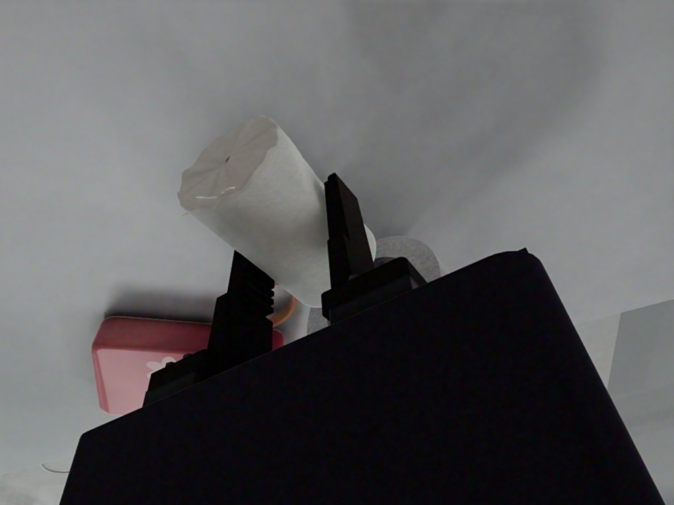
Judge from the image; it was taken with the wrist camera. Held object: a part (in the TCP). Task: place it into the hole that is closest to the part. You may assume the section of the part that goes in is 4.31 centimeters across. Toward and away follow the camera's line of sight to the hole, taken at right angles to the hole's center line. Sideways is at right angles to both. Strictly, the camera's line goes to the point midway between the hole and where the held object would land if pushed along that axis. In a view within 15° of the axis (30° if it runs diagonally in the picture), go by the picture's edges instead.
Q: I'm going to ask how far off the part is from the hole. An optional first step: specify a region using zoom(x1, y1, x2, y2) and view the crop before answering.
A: zoom(110, 80, 480, 450)
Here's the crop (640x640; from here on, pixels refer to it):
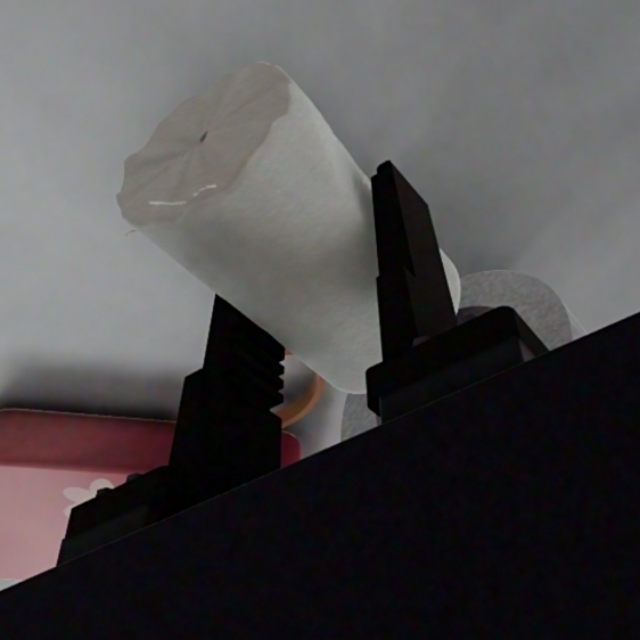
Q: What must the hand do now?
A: Tilt the part's tail end 5 degrees away from the camera, pivoting on its leading end. Then slide it straight in.
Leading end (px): (387, 319)
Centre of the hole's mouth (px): (446, 377)
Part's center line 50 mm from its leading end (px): (256, 193)
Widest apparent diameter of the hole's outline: 176 px
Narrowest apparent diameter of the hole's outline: 116 px
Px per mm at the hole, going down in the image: 3.7
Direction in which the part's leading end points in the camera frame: [0.55, 0.55, 0.63]
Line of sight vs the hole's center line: 49 degrees
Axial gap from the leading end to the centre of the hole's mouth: 27.2 mm
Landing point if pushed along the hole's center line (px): (447, 376)
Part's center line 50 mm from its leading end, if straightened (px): (250, 186)
